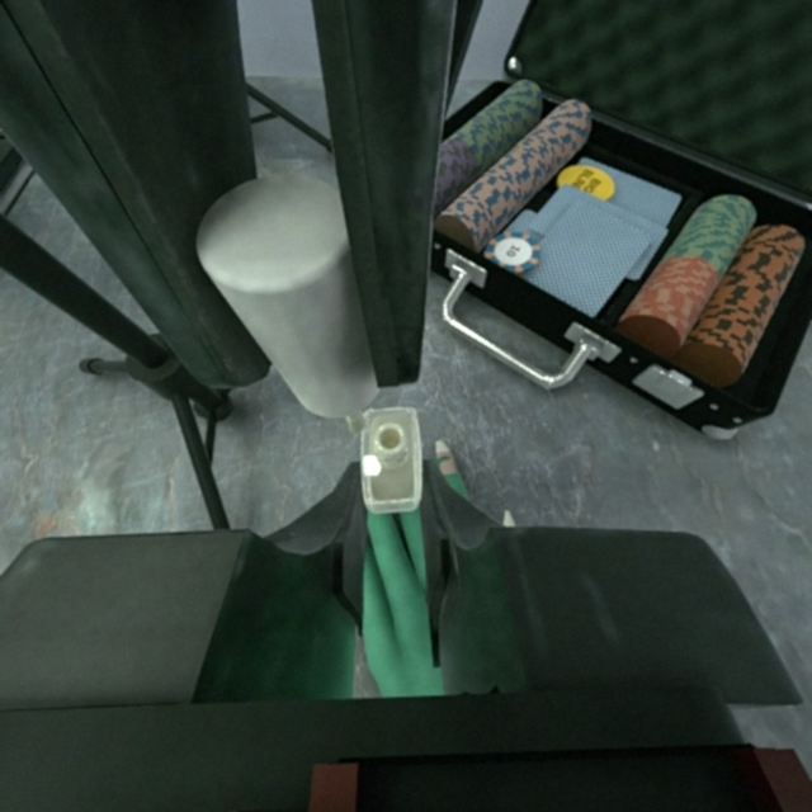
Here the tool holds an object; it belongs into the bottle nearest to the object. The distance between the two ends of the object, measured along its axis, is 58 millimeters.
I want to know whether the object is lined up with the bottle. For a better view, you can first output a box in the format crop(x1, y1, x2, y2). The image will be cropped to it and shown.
crop(290, 370, 450, 530)
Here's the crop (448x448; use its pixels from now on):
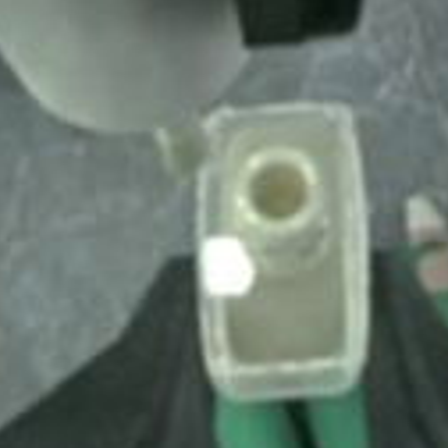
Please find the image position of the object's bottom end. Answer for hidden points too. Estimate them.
(194, 163)
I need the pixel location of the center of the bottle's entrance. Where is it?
(280, 190)
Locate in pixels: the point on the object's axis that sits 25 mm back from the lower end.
(140, 33)
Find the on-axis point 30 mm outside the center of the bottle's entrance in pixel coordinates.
(268, 83)
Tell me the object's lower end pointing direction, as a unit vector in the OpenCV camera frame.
[0.02, 0.39, 0.92]
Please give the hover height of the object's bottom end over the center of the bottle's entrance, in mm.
26.8 mm
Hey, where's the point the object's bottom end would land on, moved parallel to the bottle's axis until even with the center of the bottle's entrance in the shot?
(221, 244)
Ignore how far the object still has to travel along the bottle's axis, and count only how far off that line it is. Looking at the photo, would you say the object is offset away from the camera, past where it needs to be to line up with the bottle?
No
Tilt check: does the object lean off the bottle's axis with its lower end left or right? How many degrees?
Right, 2°
